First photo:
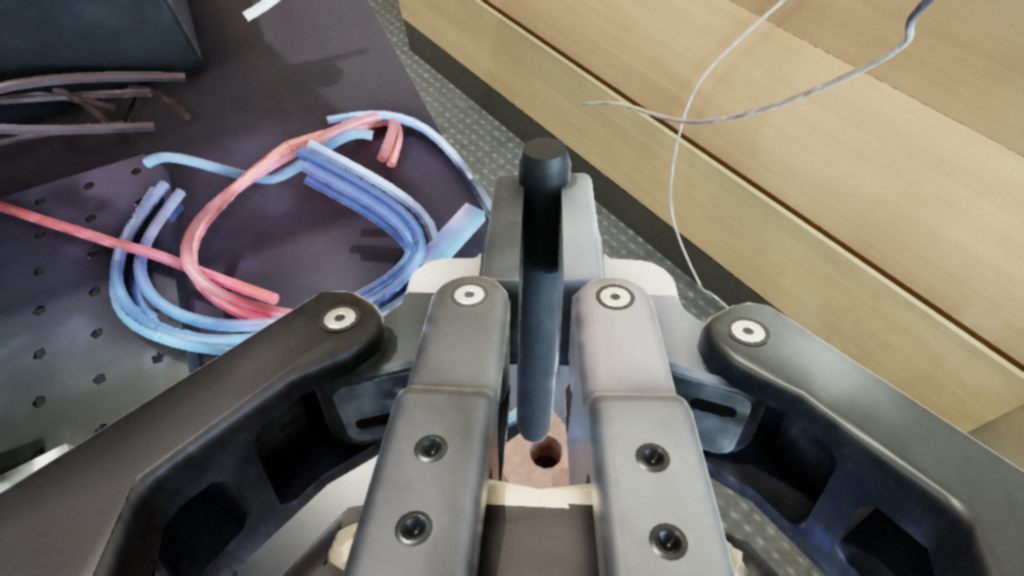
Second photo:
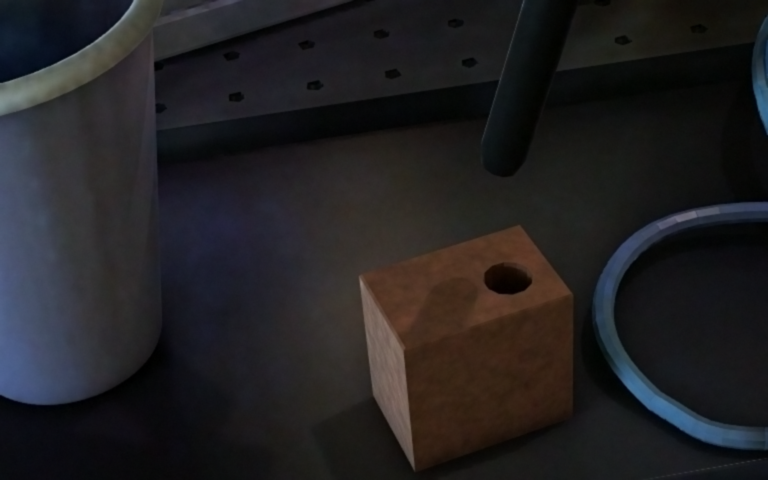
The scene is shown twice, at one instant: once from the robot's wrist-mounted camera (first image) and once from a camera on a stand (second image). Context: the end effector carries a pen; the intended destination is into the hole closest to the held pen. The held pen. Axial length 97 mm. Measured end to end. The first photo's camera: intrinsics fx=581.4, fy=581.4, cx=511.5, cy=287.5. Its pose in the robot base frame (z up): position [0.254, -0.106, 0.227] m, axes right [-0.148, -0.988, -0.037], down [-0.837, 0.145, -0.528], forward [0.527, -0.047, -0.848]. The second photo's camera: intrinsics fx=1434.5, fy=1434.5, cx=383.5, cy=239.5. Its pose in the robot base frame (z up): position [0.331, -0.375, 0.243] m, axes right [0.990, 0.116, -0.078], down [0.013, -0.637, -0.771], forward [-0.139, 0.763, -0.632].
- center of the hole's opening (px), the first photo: (546, 451)
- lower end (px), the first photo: (533, 429)
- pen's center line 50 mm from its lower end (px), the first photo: (538, 316)
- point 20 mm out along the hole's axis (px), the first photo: (546, 434)
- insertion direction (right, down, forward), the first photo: [0.04, 0.53, 0.85]
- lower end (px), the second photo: (500, 163)
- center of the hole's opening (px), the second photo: (508, 278)
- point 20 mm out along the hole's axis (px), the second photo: (505, 211)
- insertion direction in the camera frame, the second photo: [0.08, 0.77, 0.63]
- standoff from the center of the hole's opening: 30.2 mm
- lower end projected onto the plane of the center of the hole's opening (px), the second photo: (503, 265)
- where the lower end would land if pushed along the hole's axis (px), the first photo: (534, 457)
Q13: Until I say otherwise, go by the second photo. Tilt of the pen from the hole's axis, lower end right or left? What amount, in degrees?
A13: left, 15°
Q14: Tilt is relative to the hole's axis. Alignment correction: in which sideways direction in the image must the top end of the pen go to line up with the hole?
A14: Left
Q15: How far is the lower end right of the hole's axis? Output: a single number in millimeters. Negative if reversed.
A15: -1.0
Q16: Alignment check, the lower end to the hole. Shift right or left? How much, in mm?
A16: right, 1.0 mm
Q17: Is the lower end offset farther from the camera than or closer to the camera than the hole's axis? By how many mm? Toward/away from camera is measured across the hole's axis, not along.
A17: farther, 4.6 mm
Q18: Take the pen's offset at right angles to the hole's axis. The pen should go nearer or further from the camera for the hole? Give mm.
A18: Nearer, 4.6 mm.
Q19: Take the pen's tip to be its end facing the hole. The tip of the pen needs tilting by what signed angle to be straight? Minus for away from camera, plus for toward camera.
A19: +5°
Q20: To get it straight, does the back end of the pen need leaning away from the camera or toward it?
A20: Away from the camera
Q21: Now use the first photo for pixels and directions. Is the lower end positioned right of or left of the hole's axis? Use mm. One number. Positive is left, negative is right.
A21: 4.2
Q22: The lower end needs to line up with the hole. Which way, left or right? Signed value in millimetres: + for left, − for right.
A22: -4.2
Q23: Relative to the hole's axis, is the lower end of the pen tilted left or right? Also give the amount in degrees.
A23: left, 1°
